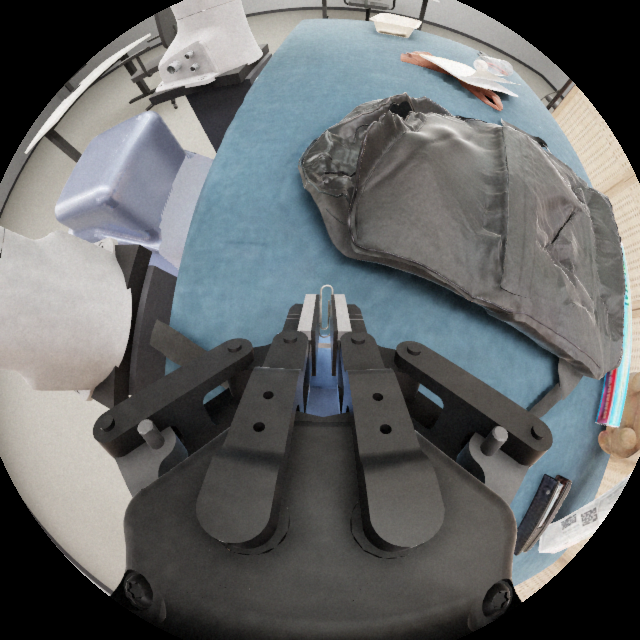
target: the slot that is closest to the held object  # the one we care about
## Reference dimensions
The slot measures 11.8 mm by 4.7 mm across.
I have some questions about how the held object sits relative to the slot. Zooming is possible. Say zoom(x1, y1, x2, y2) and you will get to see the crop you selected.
zoom(280, 270, 380, 370)
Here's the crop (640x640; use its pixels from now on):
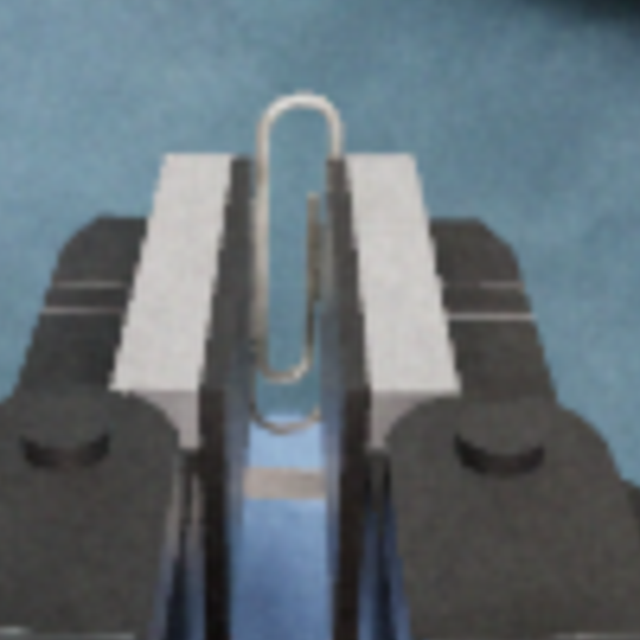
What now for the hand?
Roll the held object 18° clockwise, as seen from its tail end. Move the held object 7.9 mm further from the camera. Then guide it straight in.
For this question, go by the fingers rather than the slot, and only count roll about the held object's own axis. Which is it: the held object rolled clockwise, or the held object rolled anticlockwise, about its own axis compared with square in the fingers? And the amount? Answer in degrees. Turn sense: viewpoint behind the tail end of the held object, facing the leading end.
Can't tell exactly from this view: somewhere between 2° anticlockwise and 35° anticlockwise. A closer look or another angle would help.
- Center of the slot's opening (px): (279, 482)
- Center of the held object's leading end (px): (288, 433)
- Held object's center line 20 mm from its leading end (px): (293, 214)
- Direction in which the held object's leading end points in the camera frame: [-0.01, 0.90, 0.43]
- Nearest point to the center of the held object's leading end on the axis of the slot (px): (281, 389)
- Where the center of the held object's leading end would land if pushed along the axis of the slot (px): (286, 530)
